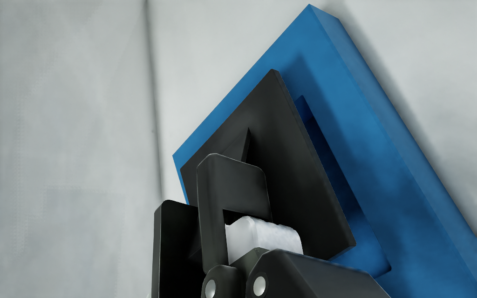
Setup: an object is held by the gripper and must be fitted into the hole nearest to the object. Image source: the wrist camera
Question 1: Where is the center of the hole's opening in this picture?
[277, 219]

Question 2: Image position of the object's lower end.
[254, 198]

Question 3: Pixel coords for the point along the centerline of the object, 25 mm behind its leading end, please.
[197, 194]

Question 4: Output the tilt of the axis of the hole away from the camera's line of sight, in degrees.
42.8°

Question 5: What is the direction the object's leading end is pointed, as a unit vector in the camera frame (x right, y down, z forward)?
[0.77, 0.13, 0.62]

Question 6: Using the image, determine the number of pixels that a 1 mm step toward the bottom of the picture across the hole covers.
2.7

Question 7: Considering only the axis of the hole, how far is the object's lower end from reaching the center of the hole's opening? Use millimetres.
13 mm

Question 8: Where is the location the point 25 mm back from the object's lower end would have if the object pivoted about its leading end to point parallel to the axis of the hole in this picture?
[199, 196]

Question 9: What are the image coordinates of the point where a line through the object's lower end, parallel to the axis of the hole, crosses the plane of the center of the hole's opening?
[277, 199]

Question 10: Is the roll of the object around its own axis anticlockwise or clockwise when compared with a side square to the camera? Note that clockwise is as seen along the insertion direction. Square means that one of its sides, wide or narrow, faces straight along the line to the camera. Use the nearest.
Anticlockwise

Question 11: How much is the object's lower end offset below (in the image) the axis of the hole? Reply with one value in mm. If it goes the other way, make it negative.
-7

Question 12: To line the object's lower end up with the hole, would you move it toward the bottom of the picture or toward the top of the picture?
Down

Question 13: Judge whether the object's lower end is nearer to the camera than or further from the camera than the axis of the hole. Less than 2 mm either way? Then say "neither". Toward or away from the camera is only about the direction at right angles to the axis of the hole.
neither

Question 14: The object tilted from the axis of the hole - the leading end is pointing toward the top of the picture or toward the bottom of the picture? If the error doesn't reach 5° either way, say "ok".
ok

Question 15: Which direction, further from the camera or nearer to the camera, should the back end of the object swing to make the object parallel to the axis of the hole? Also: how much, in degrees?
Nearer, 2.7°

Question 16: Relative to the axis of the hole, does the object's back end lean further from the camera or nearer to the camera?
Further
